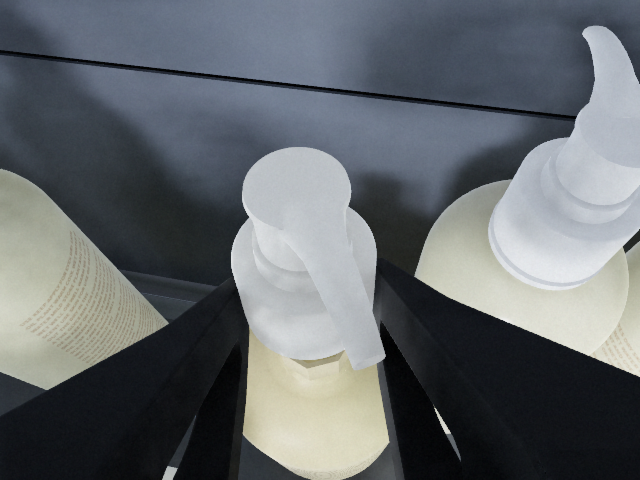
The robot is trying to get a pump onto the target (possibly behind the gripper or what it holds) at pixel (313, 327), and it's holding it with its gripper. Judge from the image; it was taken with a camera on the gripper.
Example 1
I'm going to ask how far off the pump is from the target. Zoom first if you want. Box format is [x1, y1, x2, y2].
[140, 90, 530, 480]
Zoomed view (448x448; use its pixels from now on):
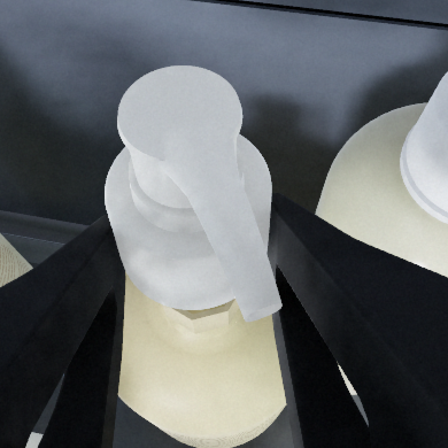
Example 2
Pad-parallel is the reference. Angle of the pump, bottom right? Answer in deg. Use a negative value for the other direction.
+1
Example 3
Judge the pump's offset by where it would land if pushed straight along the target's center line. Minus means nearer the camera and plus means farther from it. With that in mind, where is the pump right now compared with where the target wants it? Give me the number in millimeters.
-5 mm
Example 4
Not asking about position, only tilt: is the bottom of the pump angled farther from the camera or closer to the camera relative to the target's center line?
Closer
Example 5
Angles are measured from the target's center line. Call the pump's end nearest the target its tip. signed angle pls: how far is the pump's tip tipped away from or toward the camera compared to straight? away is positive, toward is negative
-7°
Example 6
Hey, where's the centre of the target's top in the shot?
(199, 273)
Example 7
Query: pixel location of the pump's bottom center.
(194, 239)
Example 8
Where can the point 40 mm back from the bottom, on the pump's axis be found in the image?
(178, 108)
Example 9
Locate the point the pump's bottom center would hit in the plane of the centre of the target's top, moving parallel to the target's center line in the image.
(202, 290)
